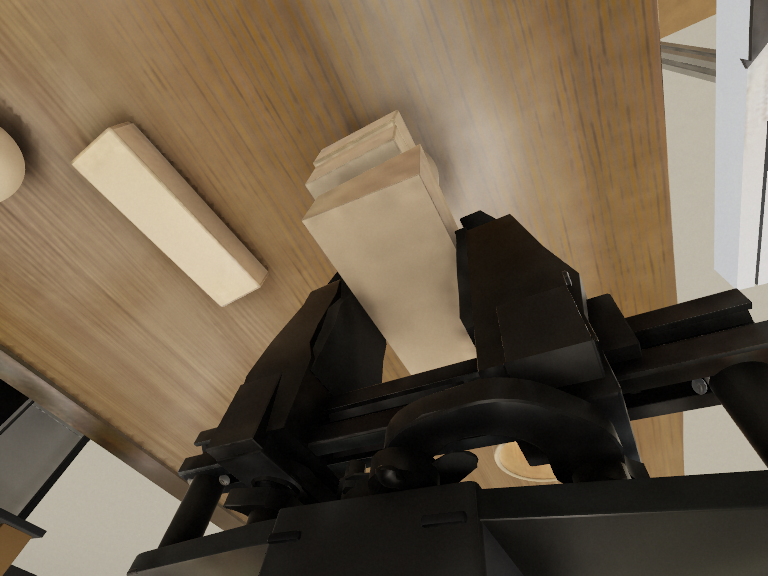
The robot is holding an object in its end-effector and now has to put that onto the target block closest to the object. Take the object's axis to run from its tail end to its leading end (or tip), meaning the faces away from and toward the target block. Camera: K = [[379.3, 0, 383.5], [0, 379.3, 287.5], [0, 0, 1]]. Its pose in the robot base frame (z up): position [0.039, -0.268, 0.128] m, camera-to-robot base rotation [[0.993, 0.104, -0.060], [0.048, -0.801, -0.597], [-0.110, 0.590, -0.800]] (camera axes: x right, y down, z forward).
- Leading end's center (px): (420, 268)
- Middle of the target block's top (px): (397, 247)
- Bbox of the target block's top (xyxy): [302, 134, 479, 328]
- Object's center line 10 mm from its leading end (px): (418, 289)
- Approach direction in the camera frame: [0.11, -0.59, 0.80]
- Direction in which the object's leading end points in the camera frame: [0.11, -0.58, 0.81]
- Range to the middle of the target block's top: 12.1 cm
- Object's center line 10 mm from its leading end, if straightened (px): (418, 289)
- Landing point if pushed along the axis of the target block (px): (421, 240)
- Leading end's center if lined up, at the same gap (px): (392, 274)

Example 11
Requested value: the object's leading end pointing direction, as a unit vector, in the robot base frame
[0.00, -0.01, -1.00]

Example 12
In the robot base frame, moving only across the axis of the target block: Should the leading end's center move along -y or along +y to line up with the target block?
-y

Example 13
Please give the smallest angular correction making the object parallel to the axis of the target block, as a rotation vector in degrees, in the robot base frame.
[1, 0, 0]

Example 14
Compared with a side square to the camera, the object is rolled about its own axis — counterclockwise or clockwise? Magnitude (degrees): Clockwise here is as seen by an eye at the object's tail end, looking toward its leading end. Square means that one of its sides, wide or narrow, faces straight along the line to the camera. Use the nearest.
Counterclockwise, 28 degrees

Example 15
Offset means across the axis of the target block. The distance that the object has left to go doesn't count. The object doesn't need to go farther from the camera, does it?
Yes, it does.

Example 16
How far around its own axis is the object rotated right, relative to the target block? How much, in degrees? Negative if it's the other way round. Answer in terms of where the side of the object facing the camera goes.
1
